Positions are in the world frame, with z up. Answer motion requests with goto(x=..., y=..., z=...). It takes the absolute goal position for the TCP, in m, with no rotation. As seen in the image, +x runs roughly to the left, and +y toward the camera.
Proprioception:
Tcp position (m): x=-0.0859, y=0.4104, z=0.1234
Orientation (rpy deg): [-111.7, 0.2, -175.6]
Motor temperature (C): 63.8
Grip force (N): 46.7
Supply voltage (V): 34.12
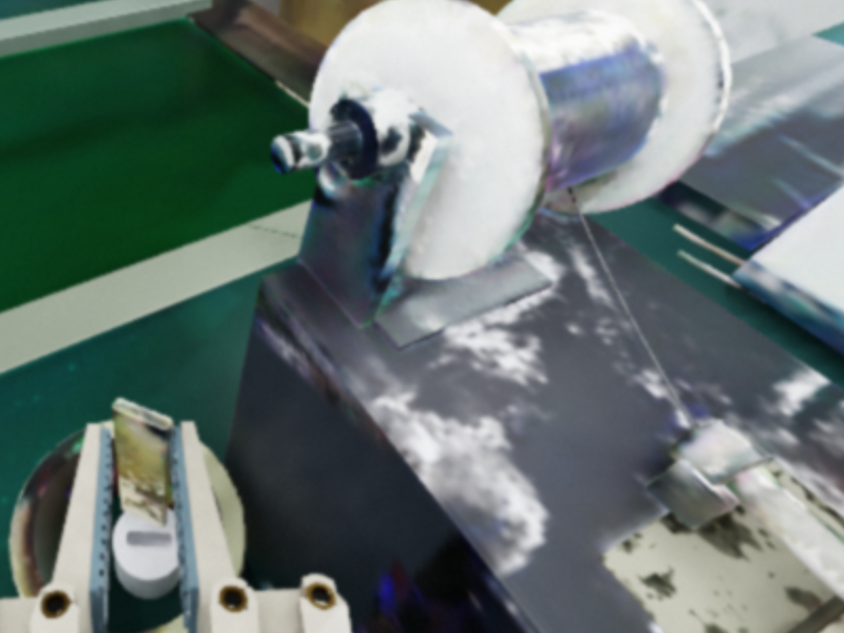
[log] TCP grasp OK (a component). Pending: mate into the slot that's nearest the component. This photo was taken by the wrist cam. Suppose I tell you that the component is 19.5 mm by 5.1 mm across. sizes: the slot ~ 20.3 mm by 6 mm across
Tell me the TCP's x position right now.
-0.0859

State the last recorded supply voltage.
34.12 V

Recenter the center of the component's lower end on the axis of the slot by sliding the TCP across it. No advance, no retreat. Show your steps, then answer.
Now at x=-0.0859, y=0.4104, z=0.1234
Move by x=-0.0020, y=-0.0006, z=0.0000
x: -0.0859 - 0.0020 = -0.0879
y: 0.4104 - 0.0006 = 0.4098
z: 0.1234 + 0.0000 = 0.1234
Answer: goto(x=-0.0879, y=0.4098, z=0.1234)
